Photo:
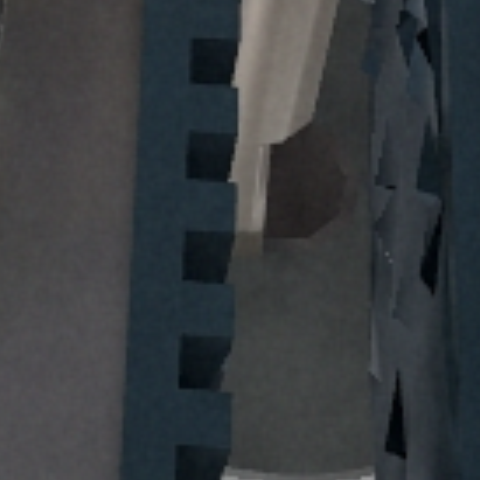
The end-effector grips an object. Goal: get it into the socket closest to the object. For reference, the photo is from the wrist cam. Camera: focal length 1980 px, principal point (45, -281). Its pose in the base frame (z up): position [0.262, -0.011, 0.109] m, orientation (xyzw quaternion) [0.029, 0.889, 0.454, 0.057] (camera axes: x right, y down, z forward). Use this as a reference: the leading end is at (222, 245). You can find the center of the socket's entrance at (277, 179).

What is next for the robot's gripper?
Tilt the object's rear end 4.1° towards the camera, pivoting on its leading end. Shift the object 2.6 mm right and 7.8 mm away from the camera. Then guide it straight in.

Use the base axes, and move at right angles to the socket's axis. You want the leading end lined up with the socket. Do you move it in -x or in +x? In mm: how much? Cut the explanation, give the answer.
-x, 4.3 mm

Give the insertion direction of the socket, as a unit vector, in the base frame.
[0.12, 0.99, 0.00]

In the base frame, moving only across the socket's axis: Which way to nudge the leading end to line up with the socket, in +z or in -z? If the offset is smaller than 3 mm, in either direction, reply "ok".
-z

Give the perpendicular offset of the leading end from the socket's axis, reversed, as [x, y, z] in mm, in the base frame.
[-4.3, 0.5, -7.0]

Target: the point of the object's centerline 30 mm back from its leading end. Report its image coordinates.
(258, 30)

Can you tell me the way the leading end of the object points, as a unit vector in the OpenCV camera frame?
[-0.01, 0.64, 0.76]

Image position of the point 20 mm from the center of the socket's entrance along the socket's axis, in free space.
(310, 64)

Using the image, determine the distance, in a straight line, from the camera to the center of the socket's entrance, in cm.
15.7 cm

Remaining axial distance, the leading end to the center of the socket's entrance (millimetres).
3.5 mm

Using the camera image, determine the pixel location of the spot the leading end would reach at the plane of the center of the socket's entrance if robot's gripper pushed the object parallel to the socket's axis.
(218, 263)

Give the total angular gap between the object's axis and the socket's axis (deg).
4.5°
